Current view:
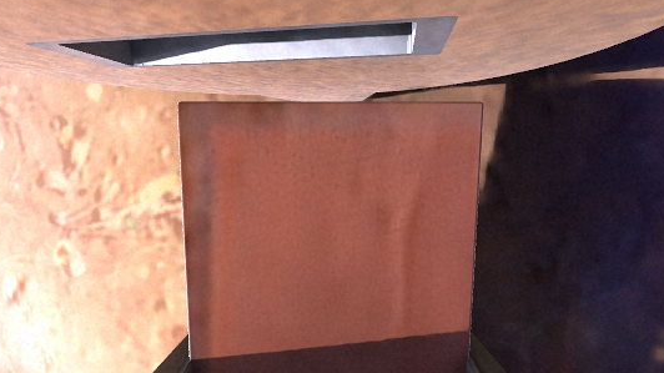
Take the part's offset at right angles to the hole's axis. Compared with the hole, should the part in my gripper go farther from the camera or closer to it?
It should go closer to the camera.

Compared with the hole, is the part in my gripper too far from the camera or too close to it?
It's too far from the camera.

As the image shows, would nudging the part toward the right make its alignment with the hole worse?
Yes

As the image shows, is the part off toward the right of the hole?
Yes

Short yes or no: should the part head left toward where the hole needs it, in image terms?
Yes

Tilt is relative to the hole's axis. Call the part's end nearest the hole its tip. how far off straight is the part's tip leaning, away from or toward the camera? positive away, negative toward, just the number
-6°
